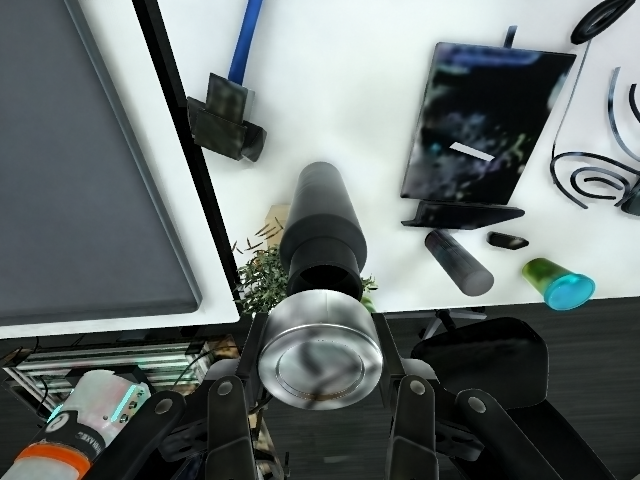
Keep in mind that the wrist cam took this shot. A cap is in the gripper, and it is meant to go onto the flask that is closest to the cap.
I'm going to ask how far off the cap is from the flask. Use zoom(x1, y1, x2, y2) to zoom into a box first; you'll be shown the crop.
zoom(210, 220, 400, 410)
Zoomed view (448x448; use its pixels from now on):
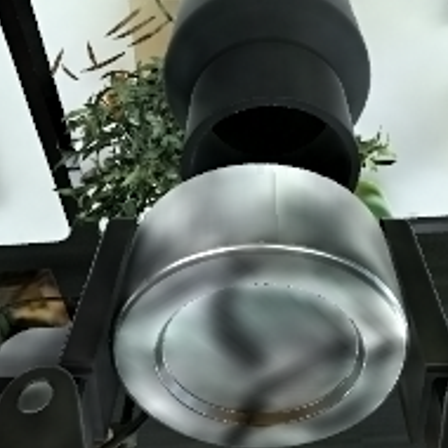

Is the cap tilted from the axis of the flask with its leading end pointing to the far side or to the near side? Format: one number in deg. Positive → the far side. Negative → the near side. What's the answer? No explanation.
3

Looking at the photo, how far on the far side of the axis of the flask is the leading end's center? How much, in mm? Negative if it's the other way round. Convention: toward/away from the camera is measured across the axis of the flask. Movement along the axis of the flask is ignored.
0.1
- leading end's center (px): (259, 266)
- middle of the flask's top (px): (270, 172)
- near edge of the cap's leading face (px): (255, 161)
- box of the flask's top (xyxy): [180, 97, 361, 237]
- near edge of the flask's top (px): (269, 95)
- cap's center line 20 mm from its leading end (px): (259, 347)
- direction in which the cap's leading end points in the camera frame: [-0.01, -0.42, 0.91]
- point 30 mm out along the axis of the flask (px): (273, 261)
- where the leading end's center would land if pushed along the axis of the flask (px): (258, 173)
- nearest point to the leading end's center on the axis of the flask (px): (274, 266)
